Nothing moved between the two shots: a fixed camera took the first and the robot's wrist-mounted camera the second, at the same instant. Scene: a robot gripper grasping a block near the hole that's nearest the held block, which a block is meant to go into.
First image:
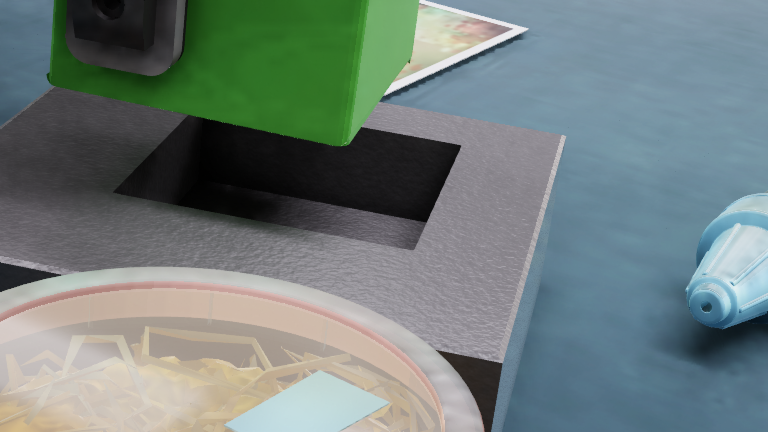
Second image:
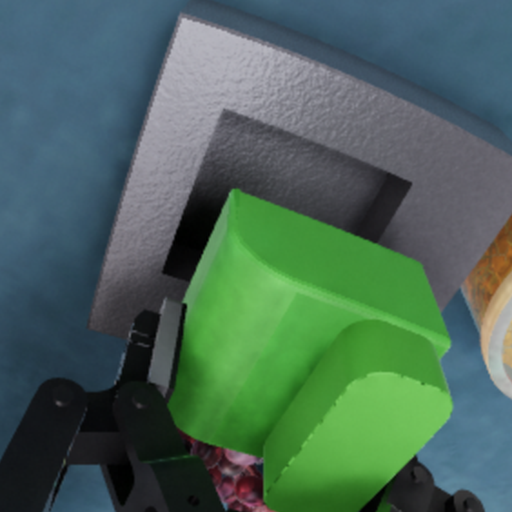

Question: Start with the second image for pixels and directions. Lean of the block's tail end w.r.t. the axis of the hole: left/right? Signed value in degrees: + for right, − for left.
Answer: 0
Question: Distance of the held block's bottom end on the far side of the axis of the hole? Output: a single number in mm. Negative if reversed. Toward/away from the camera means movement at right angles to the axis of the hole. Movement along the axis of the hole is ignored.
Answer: 15
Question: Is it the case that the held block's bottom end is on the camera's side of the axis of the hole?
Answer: no
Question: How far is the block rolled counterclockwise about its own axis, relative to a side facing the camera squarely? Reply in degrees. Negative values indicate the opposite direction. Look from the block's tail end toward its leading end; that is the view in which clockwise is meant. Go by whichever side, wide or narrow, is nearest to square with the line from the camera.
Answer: -28
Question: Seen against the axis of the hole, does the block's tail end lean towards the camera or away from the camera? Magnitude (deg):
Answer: towards, 1 degree
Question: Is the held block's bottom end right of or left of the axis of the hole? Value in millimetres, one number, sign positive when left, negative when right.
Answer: 0
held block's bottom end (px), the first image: (241, 73)
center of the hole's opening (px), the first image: (299, 167)
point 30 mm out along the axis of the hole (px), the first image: (312, 40)
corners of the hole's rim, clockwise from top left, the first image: (204, 98), (461, 145), (413, 250), (112, 192)
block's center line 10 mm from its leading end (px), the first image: (245, 28)
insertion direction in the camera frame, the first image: [-0.12, 0.91, 0.40]
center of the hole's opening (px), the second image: (281, 228)
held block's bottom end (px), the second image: (288, 305)
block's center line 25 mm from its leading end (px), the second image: (292, 358)
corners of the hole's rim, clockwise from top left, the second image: (222, 108), (413, 183), (326, 324), (161, 273)
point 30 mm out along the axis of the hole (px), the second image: (286, 280)
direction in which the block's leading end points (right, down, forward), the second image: [0.03, -0.68, 0.73]
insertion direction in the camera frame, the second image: [0.02, -0.70, 0.72]
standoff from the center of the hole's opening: 22 mm
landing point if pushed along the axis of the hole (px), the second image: (285, 265)
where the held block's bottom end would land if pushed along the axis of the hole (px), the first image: (232, 167)
